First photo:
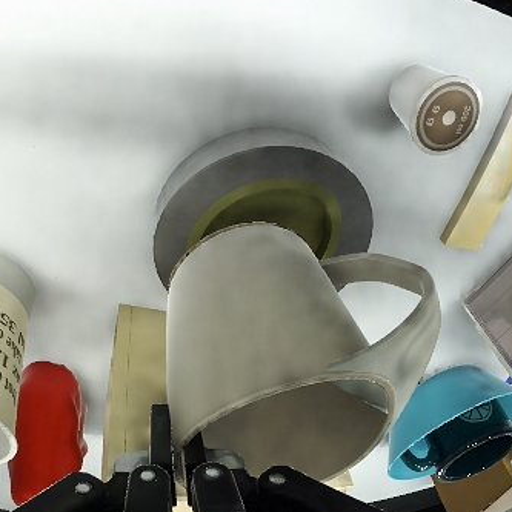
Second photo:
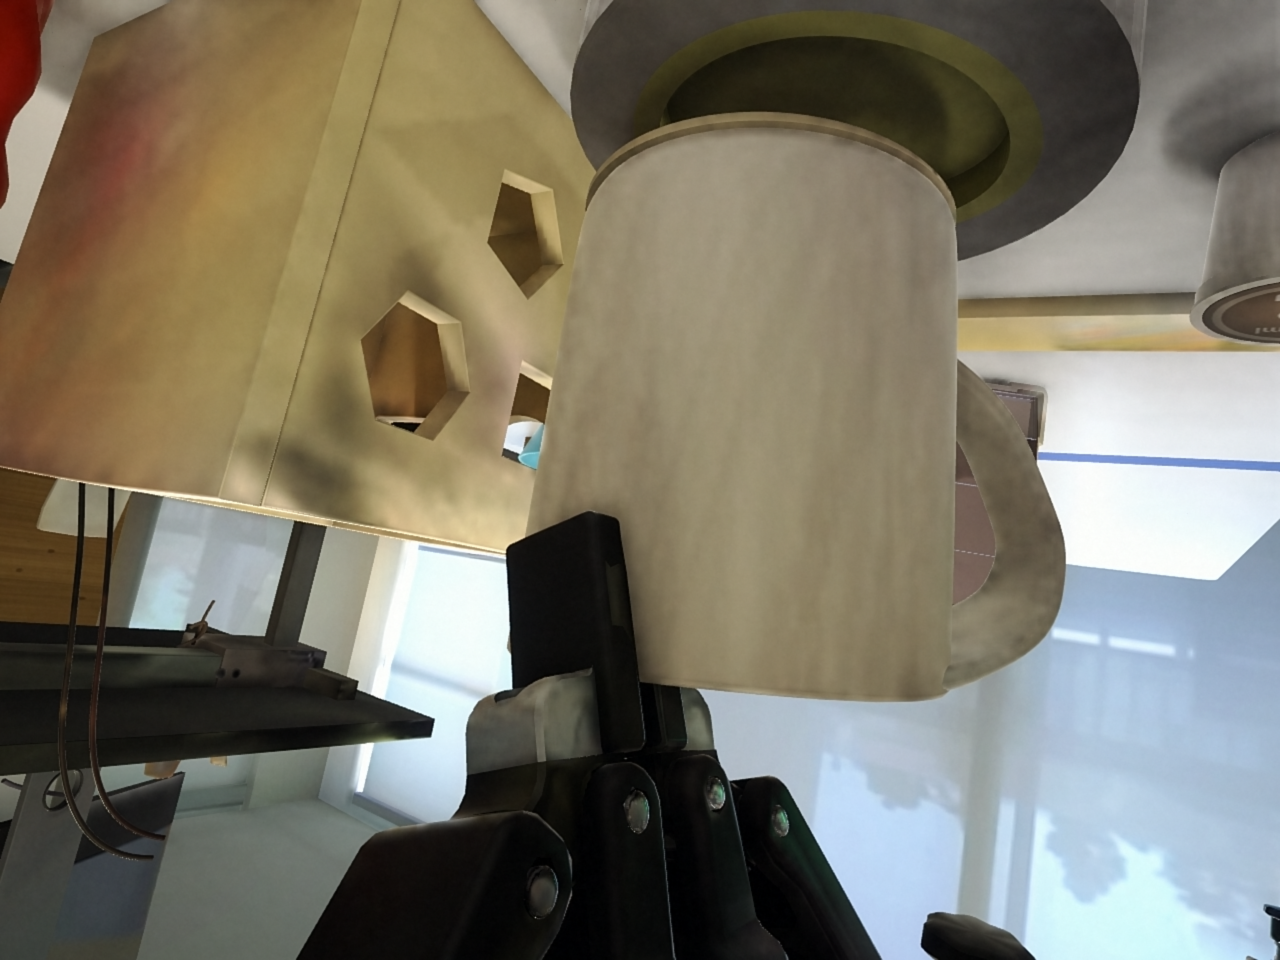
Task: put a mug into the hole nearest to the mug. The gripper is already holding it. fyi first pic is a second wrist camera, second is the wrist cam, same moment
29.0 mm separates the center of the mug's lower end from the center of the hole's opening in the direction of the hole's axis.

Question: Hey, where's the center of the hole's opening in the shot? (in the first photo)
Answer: (267,250)
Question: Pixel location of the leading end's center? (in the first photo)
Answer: (243,286)
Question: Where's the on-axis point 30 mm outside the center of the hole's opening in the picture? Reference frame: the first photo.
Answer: (279,283)
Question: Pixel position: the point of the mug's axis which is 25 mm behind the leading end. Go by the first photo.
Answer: (251,318)
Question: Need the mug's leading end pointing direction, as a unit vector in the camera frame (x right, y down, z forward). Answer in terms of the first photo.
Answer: [-0.17, -0.39, 0.90]
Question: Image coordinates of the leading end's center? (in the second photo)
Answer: (763,226)
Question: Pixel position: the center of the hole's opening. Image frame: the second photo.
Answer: (825,157)
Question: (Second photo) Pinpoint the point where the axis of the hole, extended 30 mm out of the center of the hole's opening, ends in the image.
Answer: (808,265)
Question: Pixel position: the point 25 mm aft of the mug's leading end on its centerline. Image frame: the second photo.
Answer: (753,325)
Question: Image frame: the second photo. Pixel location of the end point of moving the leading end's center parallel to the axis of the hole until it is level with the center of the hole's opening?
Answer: (782,115)
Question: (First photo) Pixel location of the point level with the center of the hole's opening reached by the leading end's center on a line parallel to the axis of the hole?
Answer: (235,253)
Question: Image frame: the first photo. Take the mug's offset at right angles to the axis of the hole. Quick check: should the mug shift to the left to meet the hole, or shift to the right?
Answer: It should shift to the right.
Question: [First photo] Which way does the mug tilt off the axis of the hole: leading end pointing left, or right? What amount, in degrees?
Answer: 1° left
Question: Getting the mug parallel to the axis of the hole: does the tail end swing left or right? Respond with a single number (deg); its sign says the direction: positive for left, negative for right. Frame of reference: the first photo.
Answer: 1
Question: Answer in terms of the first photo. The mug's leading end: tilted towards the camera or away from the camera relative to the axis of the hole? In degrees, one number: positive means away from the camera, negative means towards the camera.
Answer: 4
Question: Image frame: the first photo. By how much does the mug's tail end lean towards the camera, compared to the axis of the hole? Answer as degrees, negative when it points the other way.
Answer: 4
